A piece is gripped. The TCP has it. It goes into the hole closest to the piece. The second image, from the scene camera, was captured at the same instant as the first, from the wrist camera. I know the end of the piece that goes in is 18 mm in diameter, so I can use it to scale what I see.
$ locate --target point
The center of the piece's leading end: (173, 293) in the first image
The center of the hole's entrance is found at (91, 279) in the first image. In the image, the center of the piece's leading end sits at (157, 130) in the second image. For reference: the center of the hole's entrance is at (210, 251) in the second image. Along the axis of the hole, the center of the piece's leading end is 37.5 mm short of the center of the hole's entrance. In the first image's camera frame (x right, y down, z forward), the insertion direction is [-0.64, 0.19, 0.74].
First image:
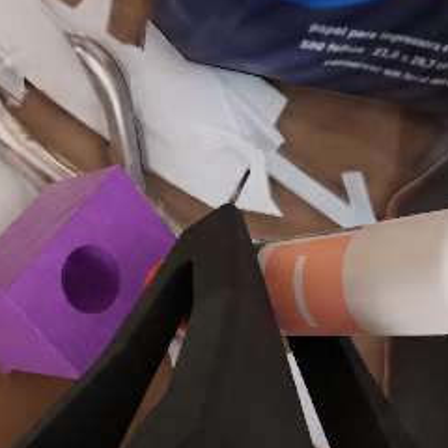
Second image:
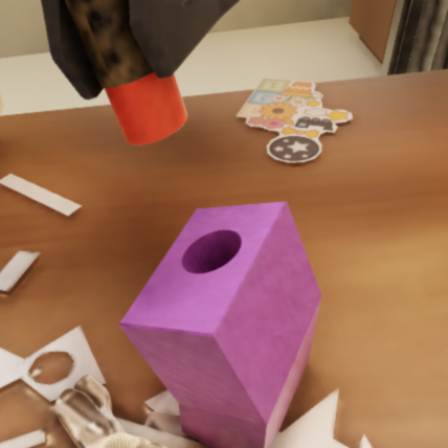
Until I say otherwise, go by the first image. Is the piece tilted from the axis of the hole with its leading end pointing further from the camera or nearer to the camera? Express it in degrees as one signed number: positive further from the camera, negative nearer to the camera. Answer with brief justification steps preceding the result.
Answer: If it were straight, the piece would be seen about 39° from end-on
It's seen about 32° from end-on
Its back end leans 39 - 32 = 7° nearer to the camera, so its leading end points further from the camera
Answer: +7

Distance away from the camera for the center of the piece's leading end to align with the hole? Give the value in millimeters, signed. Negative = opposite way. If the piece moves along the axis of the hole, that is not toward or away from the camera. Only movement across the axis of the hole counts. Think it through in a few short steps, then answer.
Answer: The first image: leading end at (173, 293), hole at (91, 279)
The second image: leading end at (157, 130), hole at (210, 251)
Let g be the gap along the axis, d the offset away from the first image's camera, and s the offset downward in the first image
s ≈ 4.7 mm
In the first image it looks 18.1 mm out along the axis: 0.54 g + 0.84 d - 0.02 s = 18.1
In the second image it looks 33.9 mm out along the axis: 0.83 g - 0.05 d + 0.56 s = 33.9
Solving: g = 37.5 mm, d = -2.5 mm
Answer: +2.5

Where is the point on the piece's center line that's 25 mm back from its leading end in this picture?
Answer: (241, 289)

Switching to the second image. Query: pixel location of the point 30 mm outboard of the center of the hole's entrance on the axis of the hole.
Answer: (166, 165)

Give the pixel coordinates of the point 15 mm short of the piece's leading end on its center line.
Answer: (135, 71)

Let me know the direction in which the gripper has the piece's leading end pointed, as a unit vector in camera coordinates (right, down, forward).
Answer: [0.35, 0.73, 0.59]

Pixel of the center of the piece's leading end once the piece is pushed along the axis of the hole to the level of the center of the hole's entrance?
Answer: (213, 239)

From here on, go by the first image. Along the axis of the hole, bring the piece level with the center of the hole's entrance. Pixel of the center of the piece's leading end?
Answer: (84, 297)

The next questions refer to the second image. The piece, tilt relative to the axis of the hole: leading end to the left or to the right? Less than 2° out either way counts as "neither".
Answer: left

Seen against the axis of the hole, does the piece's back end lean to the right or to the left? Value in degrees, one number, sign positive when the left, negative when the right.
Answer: -7
